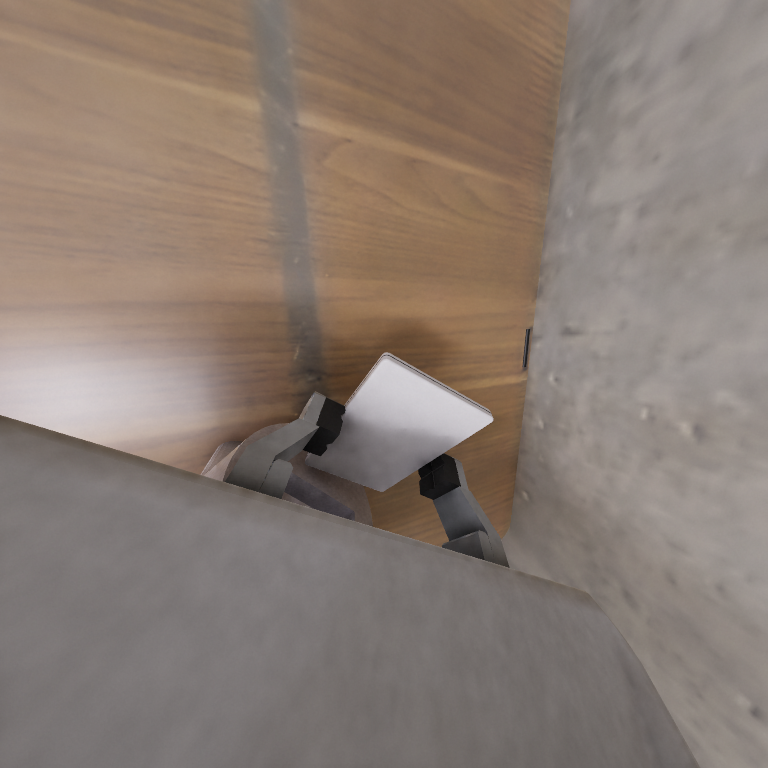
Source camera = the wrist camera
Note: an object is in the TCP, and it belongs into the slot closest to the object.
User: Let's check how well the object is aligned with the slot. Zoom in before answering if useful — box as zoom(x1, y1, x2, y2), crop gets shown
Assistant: zoom(100, 280, 460, 640)
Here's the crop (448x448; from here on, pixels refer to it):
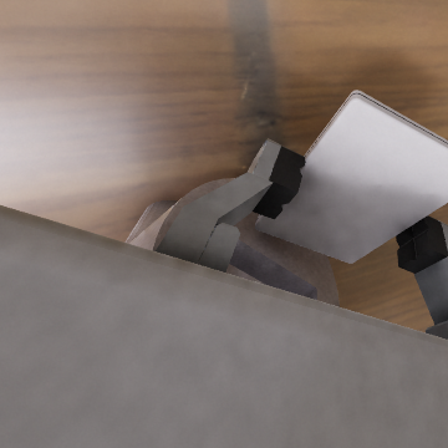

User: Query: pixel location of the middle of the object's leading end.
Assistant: (304, 242)

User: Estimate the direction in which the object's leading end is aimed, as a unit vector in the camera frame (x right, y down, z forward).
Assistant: [-0.57, 0.63, 0.53]

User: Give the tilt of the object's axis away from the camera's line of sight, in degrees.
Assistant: 36.1

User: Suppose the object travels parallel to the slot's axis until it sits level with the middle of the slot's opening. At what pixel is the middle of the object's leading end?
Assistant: (291, 251)

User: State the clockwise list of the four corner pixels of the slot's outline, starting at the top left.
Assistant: (215, 225), (317, 288), (316, 313), (204, 249)

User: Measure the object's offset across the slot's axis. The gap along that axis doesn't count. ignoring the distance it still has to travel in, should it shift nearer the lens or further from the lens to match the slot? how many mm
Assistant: nearer the lens, 18.3 mm

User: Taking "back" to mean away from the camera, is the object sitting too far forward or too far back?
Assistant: too far back

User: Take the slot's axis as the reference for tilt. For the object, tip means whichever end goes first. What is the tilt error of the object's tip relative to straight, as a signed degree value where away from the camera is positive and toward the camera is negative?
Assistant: +19.7°

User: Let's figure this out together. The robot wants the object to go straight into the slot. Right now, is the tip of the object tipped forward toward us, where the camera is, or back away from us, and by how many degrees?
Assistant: Back away from us, 19.7 degrees.

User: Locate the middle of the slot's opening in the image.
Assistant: (269, 271)

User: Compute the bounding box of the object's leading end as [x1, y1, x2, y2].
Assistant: [252, 217, 349, 265]

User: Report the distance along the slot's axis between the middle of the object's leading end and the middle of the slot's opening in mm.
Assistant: 9.1 mm

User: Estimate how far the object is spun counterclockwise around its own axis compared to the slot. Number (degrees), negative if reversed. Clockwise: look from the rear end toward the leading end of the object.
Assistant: +1.9

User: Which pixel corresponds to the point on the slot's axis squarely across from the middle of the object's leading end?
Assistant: (284, 261)
